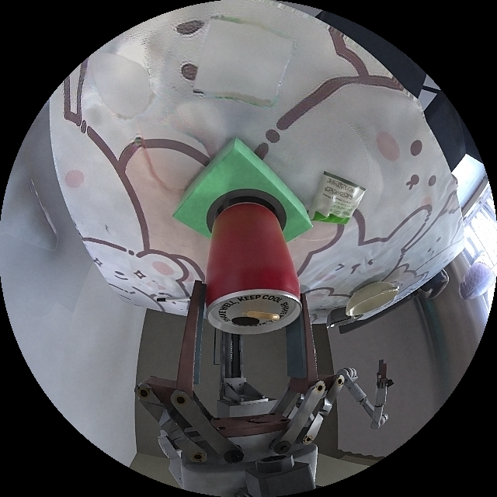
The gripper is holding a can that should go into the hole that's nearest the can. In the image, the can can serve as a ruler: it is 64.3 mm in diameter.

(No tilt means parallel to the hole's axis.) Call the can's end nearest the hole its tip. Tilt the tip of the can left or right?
Right
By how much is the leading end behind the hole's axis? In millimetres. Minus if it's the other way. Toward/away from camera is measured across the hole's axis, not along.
-0.3
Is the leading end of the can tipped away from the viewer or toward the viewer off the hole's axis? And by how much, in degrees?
8° away
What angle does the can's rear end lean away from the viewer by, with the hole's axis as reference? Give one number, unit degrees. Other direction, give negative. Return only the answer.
-8
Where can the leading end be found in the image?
[246, 231]
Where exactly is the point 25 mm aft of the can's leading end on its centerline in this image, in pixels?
[247, 248]
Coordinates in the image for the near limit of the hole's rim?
[245, 195]
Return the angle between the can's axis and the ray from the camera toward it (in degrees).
37
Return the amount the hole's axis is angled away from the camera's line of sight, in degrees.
42
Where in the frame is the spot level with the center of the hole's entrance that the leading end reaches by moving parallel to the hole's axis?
[245, 223]
